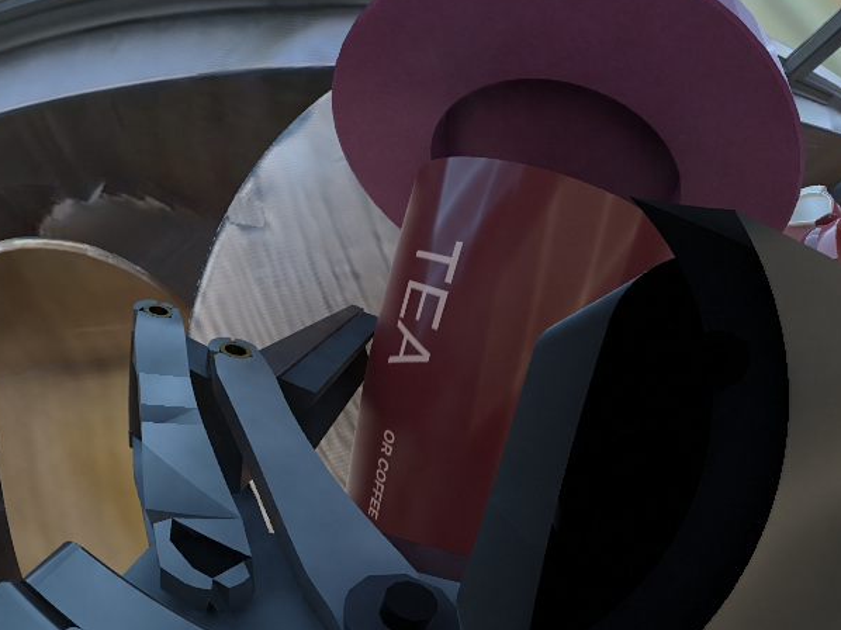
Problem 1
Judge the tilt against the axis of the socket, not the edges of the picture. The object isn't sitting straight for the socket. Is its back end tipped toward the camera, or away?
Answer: Away
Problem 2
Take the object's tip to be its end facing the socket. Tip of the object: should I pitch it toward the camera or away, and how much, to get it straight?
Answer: Away, 22°
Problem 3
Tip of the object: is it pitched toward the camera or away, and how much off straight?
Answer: Toward, 22°
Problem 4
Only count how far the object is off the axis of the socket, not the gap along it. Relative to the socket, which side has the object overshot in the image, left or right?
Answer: Right
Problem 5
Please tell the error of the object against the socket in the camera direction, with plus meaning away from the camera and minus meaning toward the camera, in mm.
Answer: -5.7 mm
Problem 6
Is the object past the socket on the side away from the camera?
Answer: No
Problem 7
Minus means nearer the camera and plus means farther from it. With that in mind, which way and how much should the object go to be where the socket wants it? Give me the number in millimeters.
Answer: +5.7 mm
